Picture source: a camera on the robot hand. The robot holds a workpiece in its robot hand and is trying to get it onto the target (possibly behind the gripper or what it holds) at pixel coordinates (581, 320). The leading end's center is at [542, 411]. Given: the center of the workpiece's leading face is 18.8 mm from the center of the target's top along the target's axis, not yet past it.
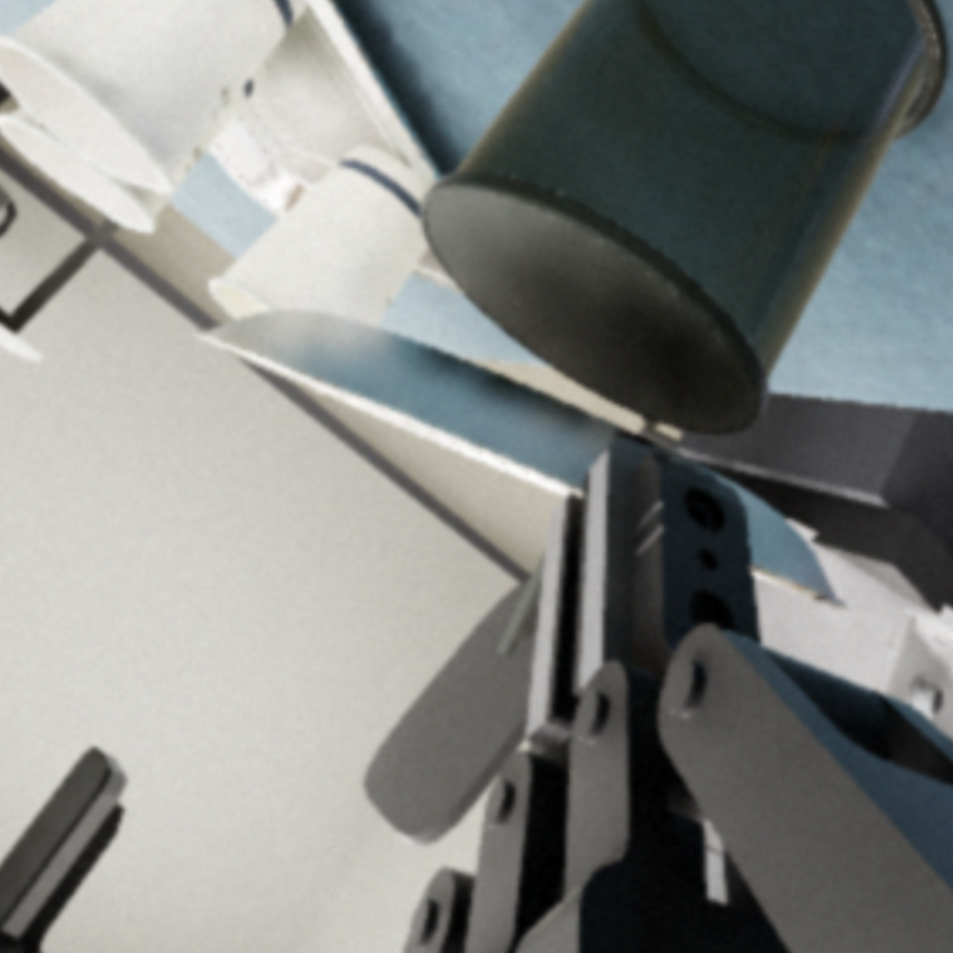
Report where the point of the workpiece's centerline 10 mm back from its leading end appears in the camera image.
[523, 456]
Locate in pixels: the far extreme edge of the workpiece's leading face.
[526, 420]
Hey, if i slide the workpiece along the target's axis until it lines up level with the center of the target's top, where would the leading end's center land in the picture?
[588, 340]
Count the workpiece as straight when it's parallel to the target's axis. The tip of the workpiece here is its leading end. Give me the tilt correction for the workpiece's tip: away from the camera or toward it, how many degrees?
Away from the camera, 10°
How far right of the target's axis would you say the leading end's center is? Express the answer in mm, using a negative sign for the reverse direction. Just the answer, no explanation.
3.7
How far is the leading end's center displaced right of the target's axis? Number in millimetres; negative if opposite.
3.7
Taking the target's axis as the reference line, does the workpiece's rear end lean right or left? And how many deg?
10 deg right
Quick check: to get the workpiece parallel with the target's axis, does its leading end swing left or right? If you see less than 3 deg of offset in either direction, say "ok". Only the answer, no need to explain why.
Right
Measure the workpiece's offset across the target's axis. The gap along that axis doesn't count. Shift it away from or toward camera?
Toward
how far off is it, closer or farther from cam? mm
farther, 8.6 mm
